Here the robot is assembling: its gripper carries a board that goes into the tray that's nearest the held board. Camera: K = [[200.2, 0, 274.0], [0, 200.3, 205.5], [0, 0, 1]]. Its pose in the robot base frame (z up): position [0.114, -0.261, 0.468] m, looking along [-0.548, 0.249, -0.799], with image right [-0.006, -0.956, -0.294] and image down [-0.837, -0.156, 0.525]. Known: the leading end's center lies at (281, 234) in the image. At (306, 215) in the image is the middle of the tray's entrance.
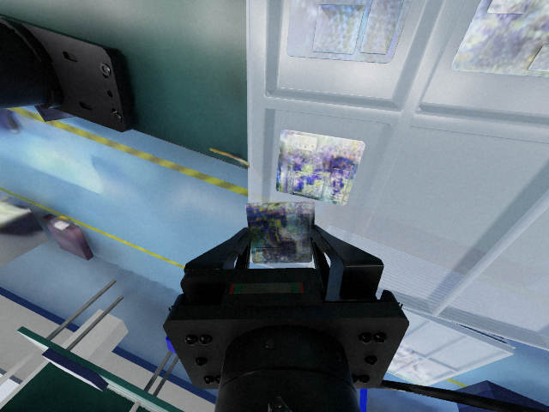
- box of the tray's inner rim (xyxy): [259, 107, 396, 285]
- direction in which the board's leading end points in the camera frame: [0.02, -0.47, 0.88]
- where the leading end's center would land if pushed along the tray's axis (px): (286, 223)
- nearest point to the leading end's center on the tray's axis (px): (302, 227)
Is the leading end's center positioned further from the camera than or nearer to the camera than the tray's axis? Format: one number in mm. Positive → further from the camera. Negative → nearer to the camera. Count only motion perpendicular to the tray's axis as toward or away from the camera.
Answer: 17
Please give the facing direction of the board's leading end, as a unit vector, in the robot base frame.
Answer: [-0.09, 0.28, -0.96]
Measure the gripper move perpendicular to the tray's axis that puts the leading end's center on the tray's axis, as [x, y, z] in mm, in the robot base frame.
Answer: [12.9, -18.6, 0.0]
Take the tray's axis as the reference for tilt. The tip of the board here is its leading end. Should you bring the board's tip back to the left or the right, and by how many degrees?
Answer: The right, 15°
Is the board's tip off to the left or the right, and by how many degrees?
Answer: The left, 15°
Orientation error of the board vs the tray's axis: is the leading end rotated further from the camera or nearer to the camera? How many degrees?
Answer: further, 9°
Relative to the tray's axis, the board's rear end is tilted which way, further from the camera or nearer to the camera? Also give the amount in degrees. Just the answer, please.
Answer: nearer, 9°
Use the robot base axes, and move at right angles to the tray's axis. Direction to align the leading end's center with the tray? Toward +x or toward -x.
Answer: +x
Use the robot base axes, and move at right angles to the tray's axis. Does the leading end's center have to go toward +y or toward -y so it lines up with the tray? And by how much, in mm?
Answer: -y, 19 mm
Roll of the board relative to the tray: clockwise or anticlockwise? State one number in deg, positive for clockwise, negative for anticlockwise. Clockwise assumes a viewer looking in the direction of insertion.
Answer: -7
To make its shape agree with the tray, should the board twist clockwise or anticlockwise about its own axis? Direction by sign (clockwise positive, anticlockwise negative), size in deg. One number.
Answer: 7
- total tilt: 17°
